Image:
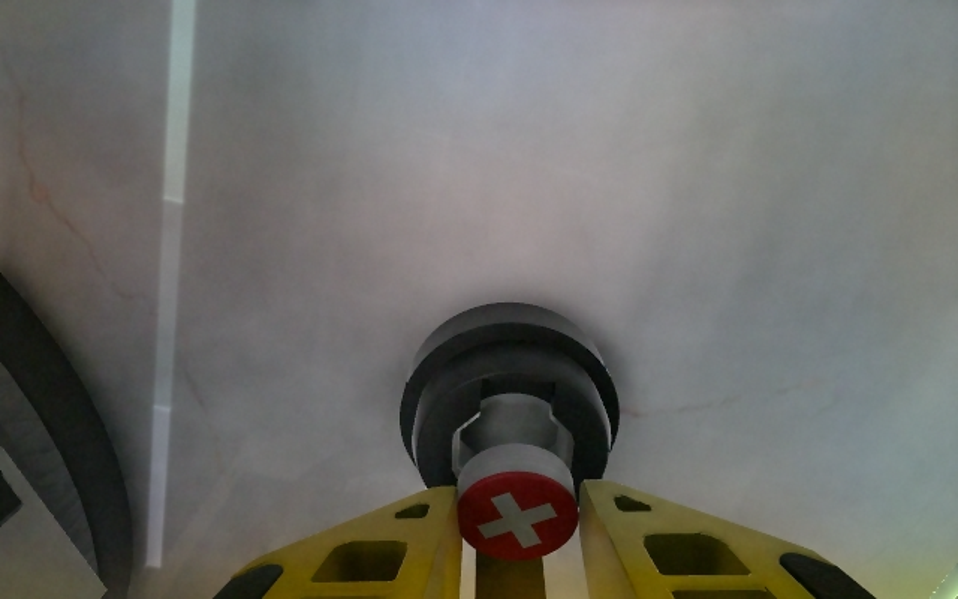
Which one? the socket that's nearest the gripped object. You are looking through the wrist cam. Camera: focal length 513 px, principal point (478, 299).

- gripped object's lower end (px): (514, 486)
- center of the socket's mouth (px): (512, 449)
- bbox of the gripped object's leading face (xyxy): [457, 442, 572, 525]
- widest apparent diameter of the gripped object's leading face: 115 px
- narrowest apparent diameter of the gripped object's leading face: 83 px
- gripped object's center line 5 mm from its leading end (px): (516, 507)
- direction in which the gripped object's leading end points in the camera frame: [0.02, -0.45, 0.89]
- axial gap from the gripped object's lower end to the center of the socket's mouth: 11.8 mm
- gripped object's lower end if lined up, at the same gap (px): (516, 488)
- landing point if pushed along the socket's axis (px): (511, 447)
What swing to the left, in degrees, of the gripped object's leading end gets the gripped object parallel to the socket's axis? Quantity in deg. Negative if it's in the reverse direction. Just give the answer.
2
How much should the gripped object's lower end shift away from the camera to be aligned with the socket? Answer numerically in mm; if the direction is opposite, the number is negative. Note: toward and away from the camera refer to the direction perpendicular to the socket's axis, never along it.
0.5
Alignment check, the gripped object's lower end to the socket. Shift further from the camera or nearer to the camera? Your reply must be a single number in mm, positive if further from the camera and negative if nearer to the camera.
0.5
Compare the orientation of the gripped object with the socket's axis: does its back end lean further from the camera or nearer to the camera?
further
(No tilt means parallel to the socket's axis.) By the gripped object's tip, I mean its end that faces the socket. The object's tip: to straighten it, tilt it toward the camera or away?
Away, by 6°.
